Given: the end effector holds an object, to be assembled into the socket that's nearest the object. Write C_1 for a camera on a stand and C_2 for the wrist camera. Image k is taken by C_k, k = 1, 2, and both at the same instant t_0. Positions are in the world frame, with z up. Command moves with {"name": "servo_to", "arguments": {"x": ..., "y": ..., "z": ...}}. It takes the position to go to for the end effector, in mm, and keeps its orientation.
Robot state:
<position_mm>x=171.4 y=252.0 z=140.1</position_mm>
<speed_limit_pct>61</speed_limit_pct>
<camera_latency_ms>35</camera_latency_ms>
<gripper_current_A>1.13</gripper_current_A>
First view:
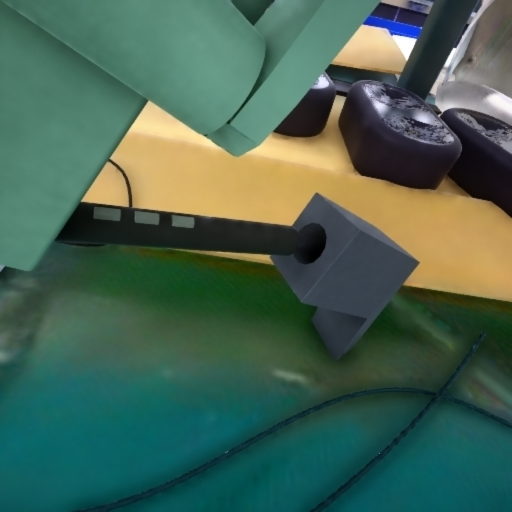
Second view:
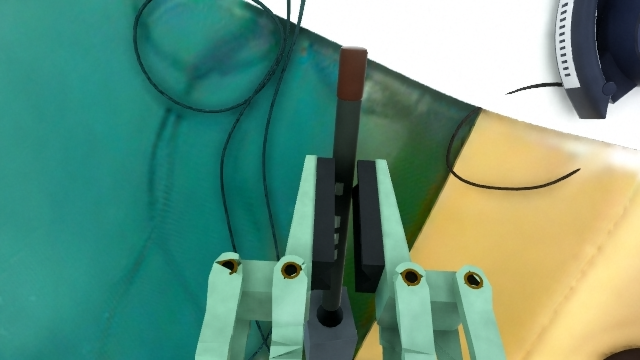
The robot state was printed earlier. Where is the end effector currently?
x=171.4 y=252.0 z=140.1
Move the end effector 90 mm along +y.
{"name": "servo_to", "arguments": {"x": 171.4, "y": 342.0, "z": 140.1}}
